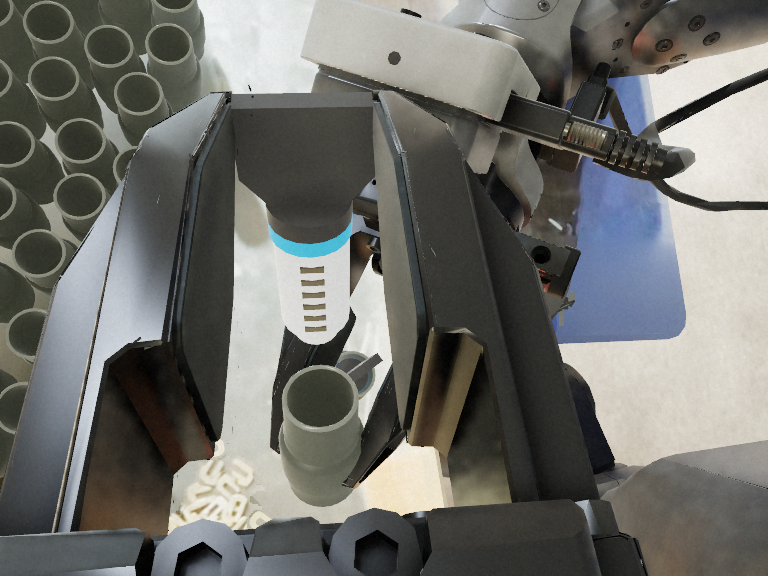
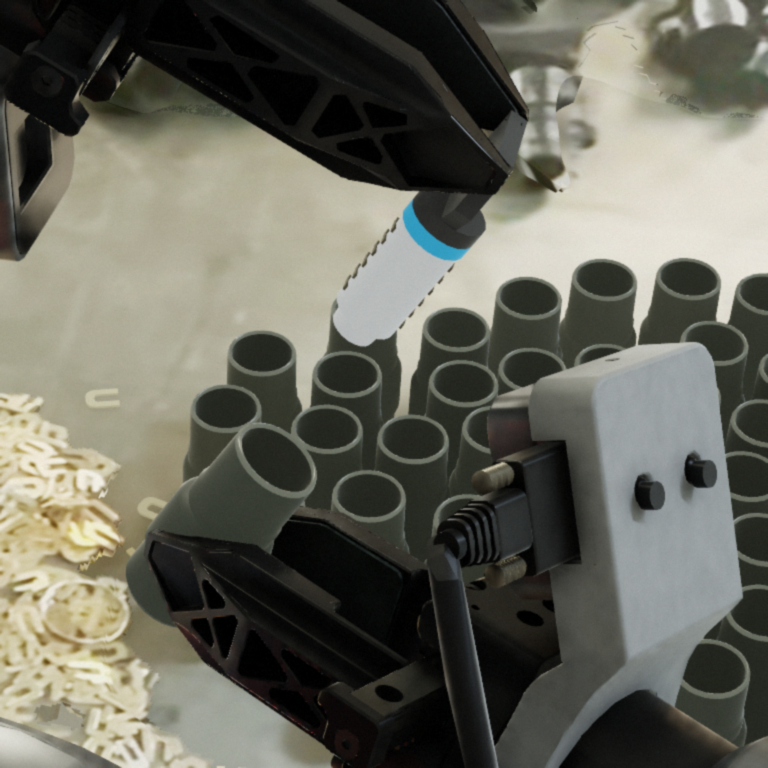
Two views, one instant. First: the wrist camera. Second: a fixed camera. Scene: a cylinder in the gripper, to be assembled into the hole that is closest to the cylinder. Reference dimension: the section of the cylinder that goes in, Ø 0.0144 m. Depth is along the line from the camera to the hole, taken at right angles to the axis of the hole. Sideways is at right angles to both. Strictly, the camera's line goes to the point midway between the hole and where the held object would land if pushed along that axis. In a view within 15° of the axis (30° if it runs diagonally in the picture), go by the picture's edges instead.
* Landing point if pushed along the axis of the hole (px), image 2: x=256, y=444
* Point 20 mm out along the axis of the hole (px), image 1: x=318, y=354
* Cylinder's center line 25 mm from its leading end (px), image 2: x=418, y=250
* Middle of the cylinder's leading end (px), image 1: x=316, y=326
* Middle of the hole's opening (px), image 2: x=278, y=458
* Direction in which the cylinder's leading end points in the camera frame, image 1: [-0.04, 0.65, 0.76]
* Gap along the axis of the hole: 39.4 mm
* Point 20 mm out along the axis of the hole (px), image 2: x=326, y=400
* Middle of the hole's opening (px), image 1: x=320, y=395
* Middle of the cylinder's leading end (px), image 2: x=352, y=328
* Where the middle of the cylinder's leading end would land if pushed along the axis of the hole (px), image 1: x=321, y=414
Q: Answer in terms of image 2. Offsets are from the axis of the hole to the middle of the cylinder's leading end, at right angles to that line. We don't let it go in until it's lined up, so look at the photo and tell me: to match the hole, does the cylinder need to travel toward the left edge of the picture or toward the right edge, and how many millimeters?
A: Toward the right edge, 5.6 mm
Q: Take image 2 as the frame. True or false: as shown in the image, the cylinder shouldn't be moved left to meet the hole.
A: True
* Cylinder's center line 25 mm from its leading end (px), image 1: x=311, y=247
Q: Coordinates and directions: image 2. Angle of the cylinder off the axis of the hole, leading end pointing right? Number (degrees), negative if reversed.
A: -1
